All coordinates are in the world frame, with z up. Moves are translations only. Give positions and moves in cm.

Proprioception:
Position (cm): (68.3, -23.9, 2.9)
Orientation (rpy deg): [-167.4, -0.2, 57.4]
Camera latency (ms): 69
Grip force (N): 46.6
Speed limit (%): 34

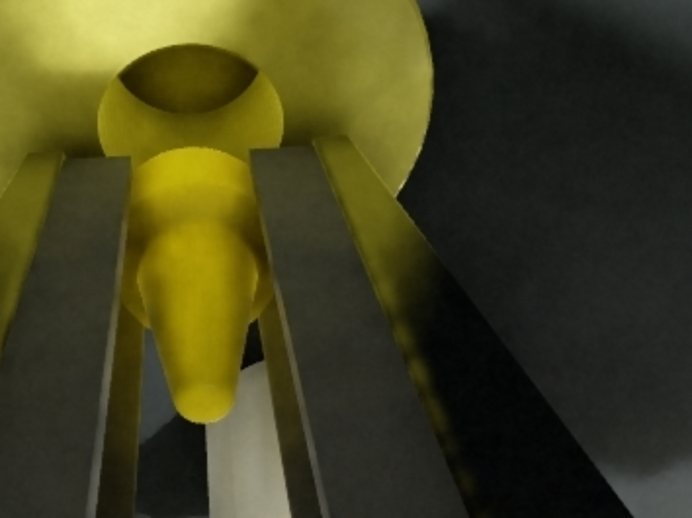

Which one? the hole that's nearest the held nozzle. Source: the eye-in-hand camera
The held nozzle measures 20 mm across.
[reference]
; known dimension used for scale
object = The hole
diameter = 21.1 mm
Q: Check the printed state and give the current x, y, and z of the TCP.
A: (68.3, -23.9, 2.9)
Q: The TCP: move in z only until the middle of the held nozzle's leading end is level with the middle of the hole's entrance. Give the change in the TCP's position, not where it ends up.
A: (0.0, 0.0, -0.2)
